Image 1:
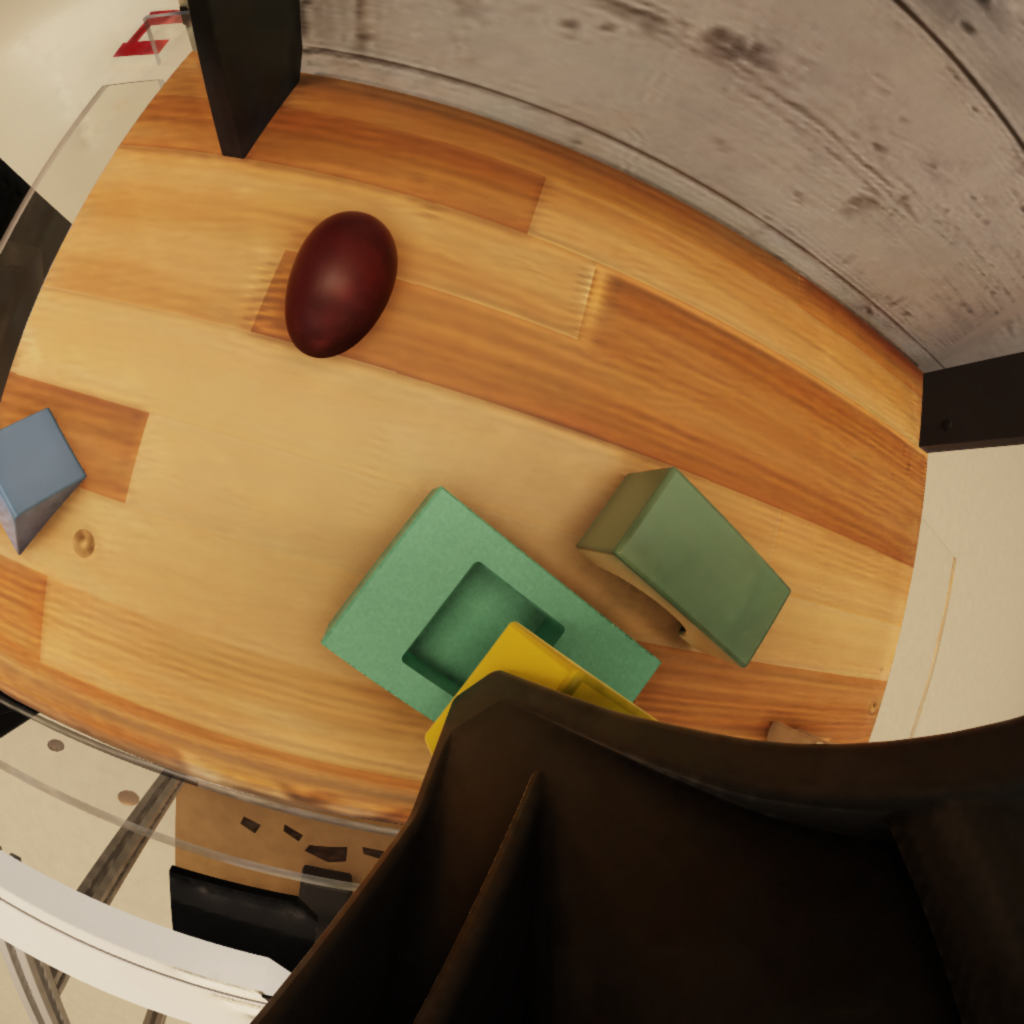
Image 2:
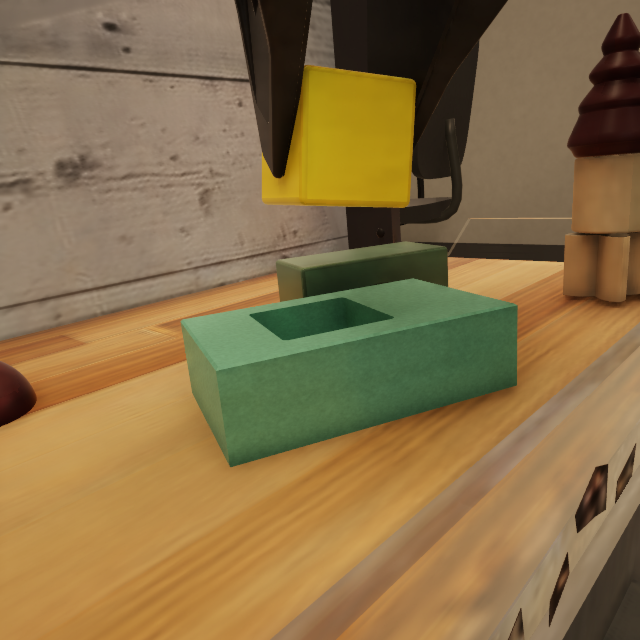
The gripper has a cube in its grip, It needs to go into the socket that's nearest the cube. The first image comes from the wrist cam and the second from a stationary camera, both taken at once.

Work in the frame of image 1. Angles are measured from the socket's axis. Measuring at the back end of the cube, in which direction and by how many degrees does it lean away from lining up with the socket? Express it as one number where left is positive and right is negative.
-6°
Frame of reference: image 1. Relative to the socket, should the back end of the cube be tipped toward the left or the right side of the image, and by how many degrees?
Toward the left side, 6 degrees
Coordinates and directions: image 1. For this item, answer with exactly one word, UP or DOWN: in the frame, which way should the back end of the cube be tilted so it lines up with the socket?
UP
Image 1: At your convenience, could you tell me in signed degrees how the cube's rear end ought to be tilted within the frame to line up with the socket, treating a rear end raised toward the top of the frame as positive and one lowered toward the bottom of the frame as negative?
+4°
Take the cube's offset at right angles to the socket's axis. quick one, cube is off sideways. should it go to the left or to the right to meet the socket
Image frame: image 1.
to the left
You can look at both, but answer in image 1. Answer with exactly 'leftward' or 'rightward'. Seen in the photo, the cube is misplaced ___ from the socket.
rightward
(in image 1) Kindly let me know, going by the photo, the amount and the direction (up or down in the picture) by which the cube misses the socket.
Down, 6.8 mm
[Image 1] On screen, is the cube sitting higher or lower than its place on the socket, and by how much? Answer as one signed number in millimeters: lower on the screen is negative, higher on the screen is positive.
-6.8 mm
